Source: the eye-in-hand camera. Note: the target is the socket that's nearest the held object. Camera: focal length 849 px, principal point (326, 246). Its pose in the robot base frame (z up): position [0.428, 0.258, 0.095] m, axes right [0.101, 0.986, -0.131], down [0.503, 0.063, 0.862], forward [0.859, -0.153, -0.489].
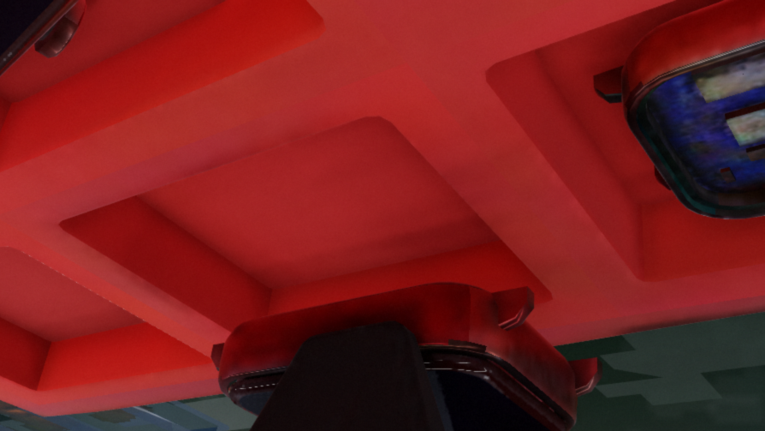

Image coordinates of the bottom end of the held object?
(399, 334)
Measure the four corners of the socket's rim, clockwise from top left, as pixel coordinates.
(50, 225), (381, 112), (560, 302), (260, 352)
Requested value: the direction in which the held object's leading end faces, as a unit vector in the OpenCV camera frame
[0.12, -0.86, 0.49]
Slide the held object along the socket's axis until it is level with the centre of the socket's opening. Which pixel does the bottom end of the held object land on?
(409, 238)
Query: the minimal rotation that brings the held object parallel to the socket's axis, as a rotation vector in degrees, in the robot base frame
[0, 0, 0]
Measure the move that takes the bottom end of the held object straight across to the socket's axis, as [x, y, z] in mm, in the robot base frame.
[10.5, -17.6, 0.0]
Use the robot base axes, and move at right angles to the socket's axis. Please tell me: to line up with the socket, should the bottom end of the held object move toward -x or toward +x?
+x
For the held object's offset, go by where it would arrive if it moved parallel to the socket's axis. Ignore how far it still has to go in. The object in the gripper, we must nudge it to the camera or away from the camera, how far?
Away from the camera, 12.8 mm.
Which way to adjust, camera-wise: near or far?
Far.
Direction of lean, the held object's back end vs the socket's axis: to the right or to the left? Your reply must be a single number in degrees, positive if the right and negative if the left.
0
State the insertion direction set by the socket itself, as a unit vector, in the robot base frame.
[0.00, 0.00, -1.00]
